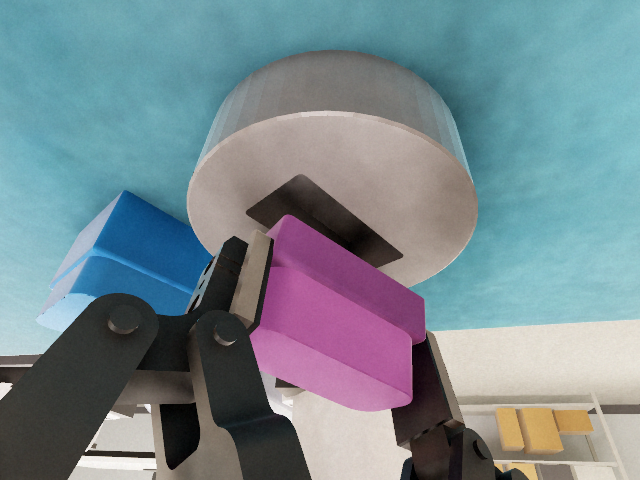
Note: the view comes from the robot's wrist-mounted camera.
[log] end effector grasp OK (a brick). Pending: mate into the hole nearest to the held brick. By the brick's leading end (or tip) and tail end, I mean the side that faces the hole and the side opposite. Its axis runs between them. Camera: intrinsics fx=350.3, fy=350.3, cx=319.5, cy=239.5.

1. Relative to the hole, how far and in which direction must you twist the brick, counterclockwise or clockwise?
Twist it 11° clockwise.
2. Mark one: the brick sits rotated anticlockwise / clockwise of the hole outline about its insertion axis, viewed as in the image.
anticlockwise
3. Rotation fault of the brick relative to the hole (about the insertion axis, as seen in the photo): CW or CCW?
CCW
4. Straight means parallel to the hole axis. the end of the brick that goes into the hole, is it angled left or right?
right
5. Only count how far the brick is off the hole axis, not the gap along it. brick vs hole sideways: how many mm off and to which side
3.2 mm, right
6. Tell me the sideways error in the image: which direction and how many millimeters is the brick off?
Right, 3.2 mm
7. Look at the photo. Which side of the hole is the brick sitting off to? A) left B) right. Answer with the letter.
B
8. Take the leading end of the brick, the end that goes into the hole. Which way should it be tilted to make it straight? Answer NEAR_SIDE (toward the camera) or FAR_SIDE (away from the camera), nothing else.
NEAR_SIDE
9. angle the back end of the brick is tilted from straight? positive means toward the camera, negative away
+5°
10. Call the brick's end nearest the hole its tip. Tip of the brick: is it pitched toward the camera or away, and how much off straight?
Away, 5°
